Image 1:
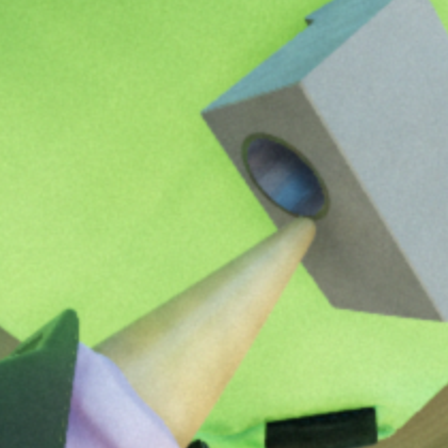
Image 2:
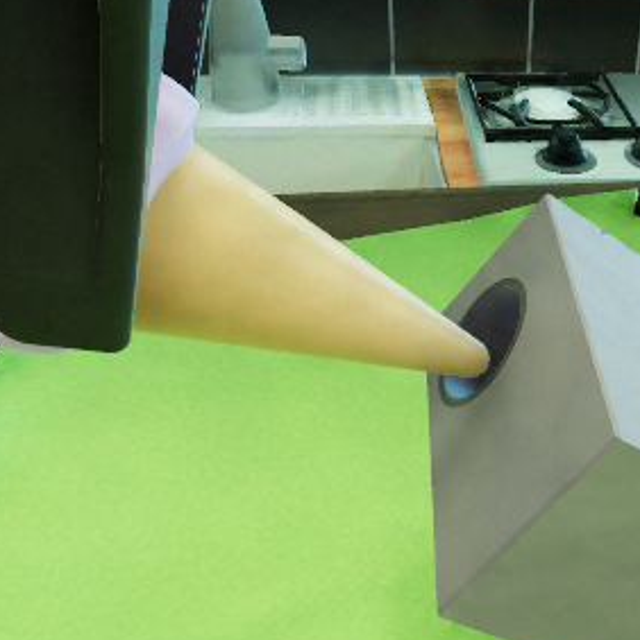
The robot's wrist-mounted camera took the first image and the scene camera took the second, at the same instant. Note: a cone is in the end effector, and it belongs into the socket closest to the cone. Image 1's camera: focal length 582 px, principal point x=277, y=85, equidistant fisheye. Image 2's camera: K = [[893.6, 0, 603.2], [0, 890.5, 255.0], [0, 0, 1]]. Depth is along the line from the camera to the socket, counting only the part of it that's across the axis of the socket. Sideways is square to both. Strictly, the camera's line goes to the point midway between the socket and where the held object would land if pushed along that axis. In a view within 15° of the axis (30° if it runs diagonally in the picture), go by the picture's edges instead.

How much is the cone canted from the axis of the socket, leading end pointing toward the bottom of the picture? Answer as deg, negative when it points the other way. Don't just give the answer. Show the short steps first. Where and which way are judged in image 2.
Leading end at x=486, y=364
50 mm back along its center line: x=185, y=245
If it were straight, that would be at x=202, y=216
The difference has a component of 34.4 px toward the bottom of the picture
At about 7.23 px/mm, that's 34.4 / 7.23 = 4.8 mm
Its back end leans asin(4.8 / 50) = 6° that way, so its leading end points toward the top of the picture
Final answer: -6
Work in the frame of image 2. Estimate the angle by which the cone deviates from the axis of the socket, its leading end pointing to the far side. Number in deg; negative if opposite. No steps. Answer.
-1
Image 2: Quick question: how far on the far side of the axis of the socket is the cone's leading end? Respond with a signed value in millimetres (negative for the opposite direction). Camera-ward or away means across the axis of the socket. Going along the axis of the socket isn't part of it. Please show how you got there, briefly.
Image 2: leading end at x=486, y=364, socket at x=481, y=340
Image 1: leading end at x=310, y=221, socket at x=283, y=178
Let g be the gap along the axis, d the offset away from image 2's camera, and s the offset downward in image 2
s ≈ 3.2 mm
In image 2 it looks -2.8 mm out along the axis: 0.91 g + 0.42 d = -2.8
In image 1 it looks 11.4 mm across the axis (right is positive): -0.99 d + 0.14 s = 11.4
Solving: g = 2.0 mm, d = -11.1 mm
Final answer: -11.1
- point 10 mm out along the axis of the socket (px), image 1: x=256, y=205
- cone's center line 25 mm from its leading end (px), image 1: x=237, y=297
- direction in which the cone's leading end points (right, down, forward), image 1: [0.65, -0.57, 0.51]
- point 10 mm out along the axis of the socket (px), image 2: x=435, y=316
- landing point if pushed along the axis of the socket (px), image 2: x=496, y=369
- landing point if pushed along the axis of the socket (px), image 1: x=315, y=215
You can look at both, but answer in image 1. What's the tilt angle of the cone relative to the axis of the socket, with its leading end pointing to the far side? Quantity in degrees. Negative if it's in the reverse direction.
-6
